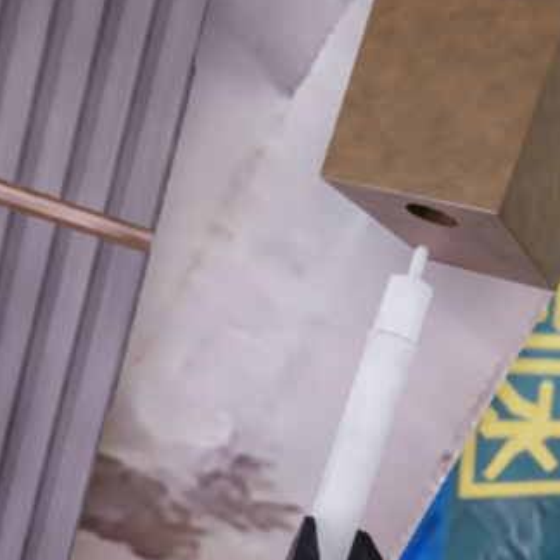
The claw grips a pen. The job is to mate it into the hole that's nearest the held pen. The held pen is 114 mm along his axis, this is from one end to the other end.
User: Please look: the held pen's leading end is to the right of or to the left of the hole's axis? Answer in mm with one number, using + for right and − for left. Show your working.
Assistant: Leading end at (423, 246), hole at (432, 215)
Gap along the axis ≈ 7.7 mm
Pushed straight in, it lands at (435, 211)
Its miss has a component of 1.6 px right
Scale that way ≈ 4.67 px/mm
Offset = 1.6 / 4.67 = 0.3 mm
=> 0.3
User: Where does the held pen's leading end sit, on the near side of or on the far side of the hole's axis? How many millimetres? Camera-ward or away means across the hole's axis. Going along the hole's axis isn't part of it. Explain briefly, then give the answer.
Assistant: Leading end at (423, 246), hole at (432, 215)
Gap along the axis ≈ 7.7 mm
Pushed straight in, it lands at (435, 211)
Its miss has a component of 5.8 px to the near side
Scale that way ≈ 1.16 px/mm
Offset = 5.8 / 1.16 = 5.0 mm
=> Near side, 5.0 mm
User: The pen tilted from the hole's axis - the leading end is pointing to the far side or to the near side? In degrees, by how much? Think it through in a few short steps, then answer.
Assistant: If it were straight, the pen would be seen about 80° from end-on
It's seen about 70° from end-on
Its tail end leans 80 - 70 = 10° to the near side, so its leading end points to the far side
=> Far side, 10°
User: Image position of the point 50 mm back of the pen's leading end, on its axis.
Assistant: (350, 471)
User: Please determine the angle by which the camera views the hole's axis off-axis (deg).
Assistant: 77°
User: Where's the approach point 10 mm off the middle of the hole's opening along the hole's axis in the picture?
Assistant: (417, 260)
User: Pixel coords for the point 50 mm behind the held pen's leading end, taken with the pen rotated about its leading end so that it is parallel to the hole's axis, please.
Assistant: (350, 466)
